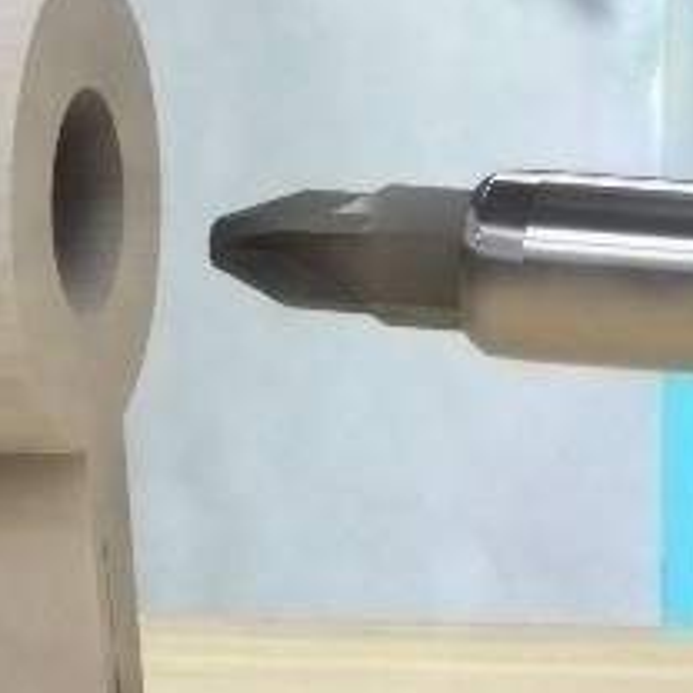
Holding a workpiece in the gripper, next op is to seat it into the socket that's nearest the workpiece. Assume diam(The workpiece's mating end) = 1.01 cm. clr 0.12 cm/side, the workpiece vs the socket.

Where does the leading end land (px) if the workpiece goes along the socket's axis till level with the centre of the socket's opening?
(88, 241)
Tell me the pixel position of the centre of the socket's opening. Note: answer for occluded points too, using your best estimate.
(88, 203)
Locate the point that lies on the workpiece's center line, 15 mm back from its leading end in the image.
(491, 263)
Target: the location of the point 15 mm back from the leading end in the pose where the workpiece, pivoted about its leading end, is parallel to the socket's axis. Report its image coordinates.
(489, 242)
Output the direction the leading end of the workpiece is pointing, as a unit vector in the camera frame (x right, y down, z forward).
[-0.97, -0.07, 0.24]
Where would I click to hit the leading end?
(214, 241)
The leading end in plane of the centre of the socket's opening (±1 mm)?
no
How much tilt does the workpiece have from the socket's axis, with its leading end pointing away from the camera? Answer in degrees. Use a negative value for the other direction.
-2
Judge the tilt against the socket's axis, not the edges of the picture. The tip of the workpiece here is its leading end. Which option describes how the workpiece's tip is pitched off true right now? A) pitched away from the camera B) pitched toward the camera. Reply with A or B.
B
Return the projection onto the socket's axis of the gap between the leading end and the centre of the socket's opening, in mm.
7
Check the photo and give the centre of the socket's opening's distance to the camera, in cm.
40.7 cm
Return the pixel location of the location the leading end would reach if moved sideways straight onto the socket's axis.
(214, 204)
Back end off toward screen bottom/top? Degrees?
Toward screen bottom, 4°
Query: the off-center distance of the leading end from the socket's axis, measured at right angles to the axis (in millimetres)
2
